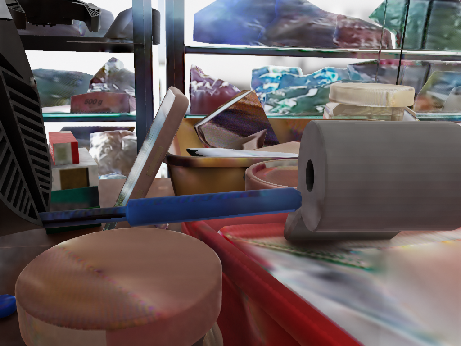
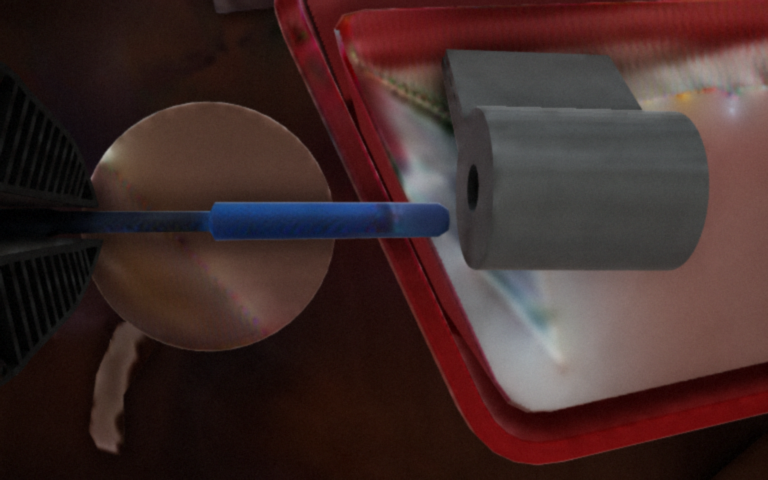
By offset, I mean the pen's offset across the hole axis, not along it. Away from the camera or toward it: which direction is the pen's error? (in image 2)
Away from the camera.
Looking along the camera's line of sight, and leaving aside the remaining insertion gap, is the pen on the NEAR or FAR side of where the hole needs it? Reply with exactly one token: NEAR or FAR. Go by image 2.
FAR
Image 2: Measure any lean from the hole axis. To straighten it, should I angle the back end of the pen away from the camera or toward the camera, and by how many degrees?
Toward the camera, 5 degrees
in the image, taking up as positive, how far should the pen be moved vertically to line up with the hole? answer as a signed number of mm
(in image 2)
+7.2 mm
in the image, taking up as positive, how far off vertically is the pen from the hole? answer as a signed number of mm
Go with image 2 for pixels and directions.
-7.2 mm
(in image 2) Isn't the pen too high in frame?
No
